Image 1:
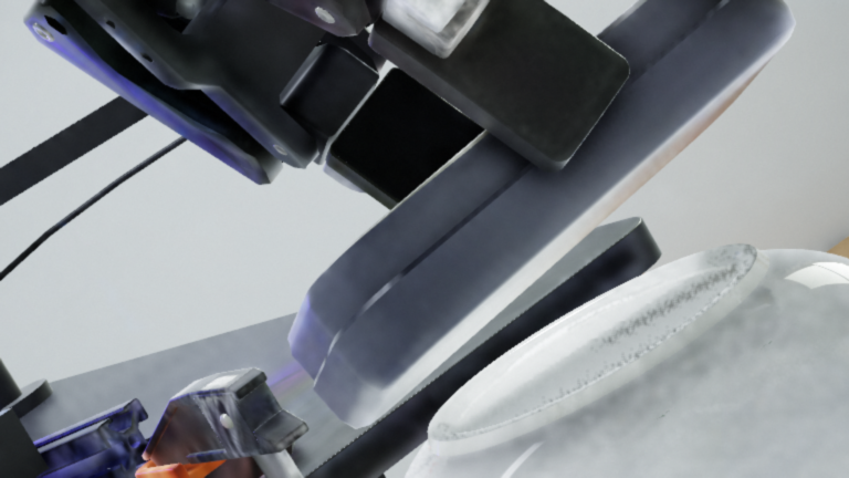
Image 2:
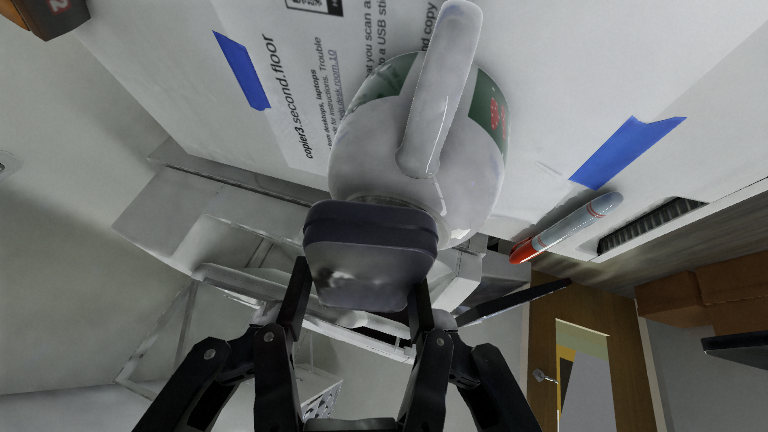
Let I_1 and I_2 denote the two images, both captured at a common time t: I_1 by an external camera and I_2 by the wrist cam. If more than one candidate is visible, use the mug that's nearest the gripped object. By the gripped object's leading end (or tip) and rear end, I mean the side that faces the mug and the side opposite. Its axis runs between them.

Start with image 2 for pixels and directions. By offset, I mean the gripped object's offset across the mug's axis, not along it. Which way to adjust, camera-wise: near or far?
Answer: Near.

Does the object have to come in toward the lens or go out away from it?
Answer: in

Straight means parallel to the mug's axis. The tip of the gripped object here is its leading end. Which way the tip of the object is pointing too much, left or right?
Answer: It points too much to the left.

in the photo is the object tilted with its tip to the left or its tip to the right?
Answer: left

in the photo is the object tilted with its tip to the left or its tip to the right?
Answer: left

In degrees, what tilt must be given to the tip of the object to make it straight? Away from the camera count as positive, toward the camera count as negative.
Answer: -9°

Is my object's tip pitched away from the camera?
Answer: Yes.

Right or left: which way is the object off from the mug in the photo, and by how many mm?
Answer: Left, 9.6 mm

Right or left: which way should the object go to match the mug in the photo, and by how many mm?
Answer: Right, 9.6 mm
